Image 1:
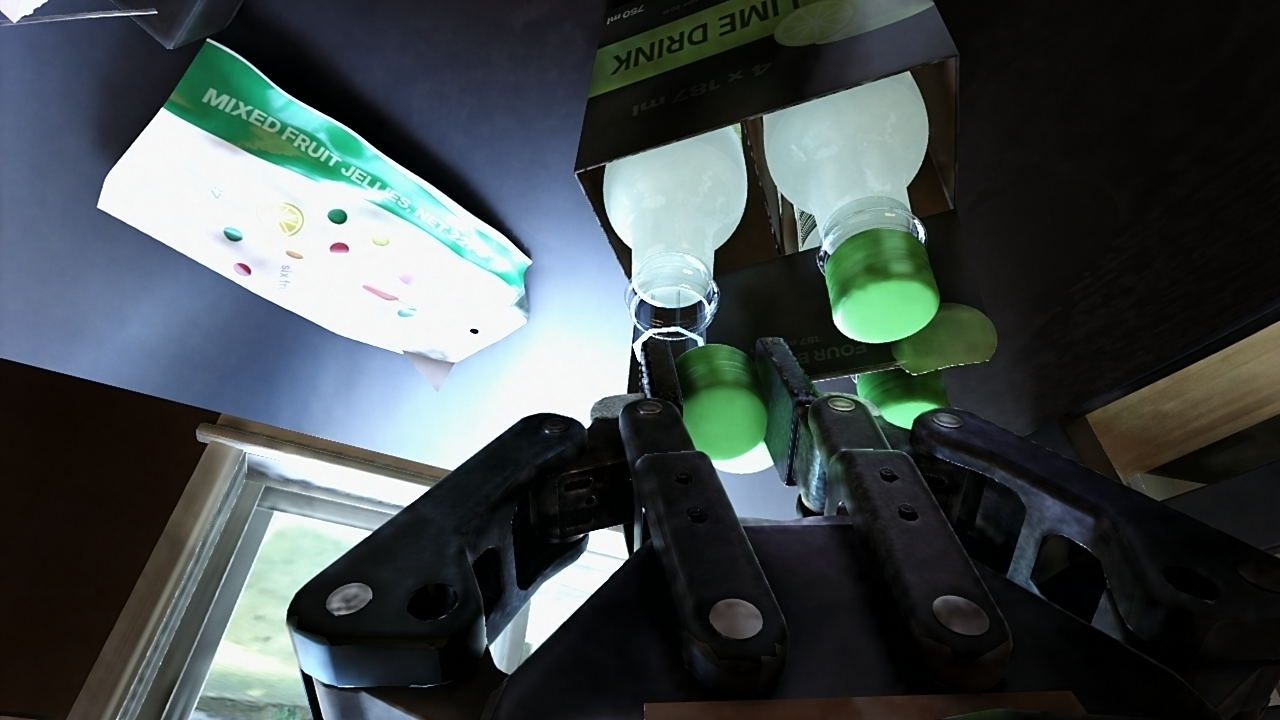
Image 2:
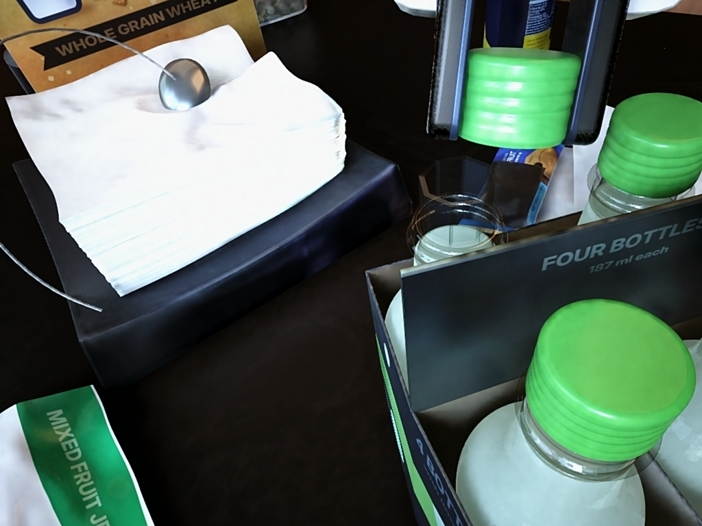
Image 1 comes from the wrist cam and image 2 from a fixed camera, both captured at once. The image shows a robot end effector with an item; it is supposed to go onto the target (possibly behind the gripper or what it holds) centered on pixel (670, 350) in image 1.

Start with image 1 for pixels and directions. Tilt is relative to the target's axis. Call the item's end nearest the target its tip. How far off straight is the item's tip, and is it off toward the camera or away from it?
20°, away from the camera
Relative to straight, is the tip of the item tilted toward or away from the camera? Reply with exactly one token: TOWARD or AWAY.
AWAY
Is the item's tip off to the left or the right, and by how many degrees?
The left, 6°
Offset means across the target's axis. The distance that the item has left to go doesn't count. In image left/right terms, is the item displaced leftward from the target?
No
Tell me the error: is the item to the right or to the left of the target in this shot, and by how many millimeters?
To the right, 11 millimeters
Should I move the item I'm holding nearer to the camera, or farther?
I should move it farther.
